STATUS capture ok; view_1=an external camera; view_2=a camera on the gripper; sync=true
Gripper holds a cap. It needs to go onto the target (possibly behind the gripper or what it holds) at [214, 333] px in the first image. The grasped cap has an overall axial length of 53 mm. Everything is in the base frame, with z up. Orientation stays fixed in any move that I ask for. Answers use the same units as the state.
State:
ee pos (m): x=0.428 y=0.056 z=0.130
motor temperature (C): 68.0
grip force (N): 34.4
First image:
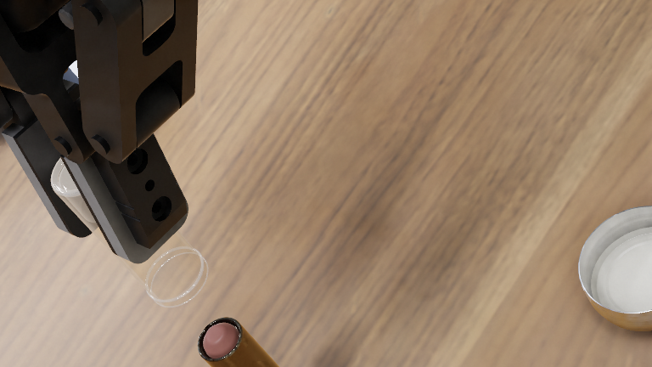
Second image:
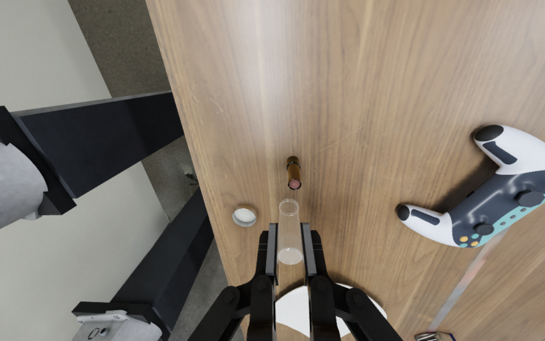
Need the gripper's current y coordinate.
0.056

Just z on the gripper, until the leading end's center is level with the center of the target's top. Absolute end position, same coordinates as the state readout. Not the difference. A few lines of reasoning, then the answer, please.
Now at x=0.428 y=0.056 z=0.130
Move by x=0.000 y=0.000 z=-0.032
x: 0.428 + 0.000 = 0.428
y: 0.056 + 0.000 = 0.056
z: 0.130 - 0.032 = 0.098
So: x=0.428 y=0.056 z=0.098
